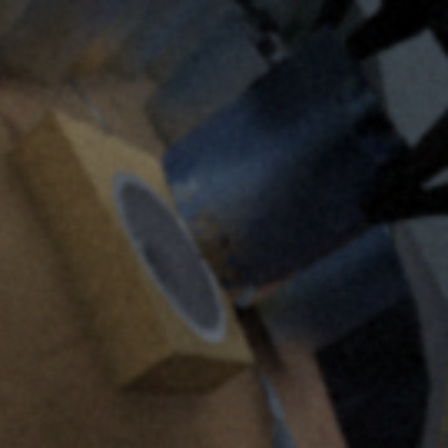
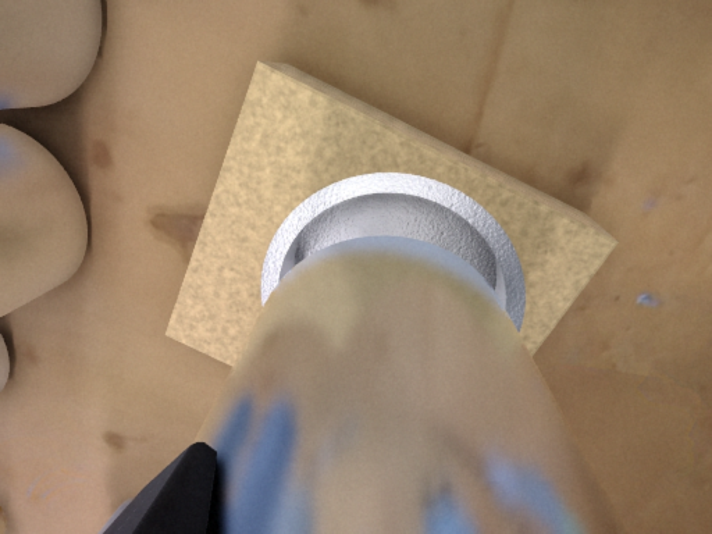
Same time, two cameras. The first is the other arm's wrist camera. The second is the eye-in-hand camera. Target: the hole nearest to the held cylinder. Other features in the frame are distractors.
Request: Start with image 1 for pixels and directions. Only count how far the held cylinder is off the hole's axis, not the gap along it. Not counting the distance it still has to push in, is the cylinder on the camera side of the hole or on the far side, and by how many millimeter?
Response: On the camera side, 6 mm.

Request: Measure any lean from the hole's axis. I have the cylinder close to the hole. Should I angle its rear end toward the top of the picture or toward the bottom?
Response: Top

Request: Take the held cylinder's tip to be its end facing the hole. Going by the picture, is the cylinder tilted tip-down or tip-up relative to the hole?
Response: tip-up

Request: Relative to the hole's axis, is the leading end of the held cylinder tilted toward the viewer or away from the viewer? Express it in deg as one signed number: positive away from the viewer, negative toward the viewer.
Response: -0.8
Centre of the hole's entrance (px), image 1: (172, 254)
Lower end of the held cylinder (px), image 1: (208, 226)
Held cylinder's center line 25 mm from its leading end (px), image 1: (247, 200)
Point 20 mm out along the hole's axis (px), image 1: (200, 231)
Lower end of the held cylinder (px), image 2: (382, 356)
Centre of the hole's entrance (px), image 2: (388, 304)
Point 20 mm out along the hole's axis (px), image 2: (383, 331)
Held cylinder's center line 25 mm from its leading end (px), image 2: (382, 405)
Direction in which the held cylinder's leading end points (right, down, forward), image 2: [0.05, -0.37, 0.93]
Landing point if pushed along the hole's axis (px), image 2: (388, 318)
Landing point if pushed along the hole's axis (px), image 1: (170, 257)

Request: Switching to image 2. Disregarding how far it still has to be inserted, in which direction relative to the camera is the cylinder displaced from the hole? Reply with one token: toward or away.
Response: away

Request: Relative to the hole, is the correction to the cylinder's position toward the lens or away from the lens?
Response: Toward the lens

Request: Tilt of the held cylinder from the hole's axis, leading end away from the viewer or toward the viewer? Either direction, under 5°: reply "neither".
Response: neither
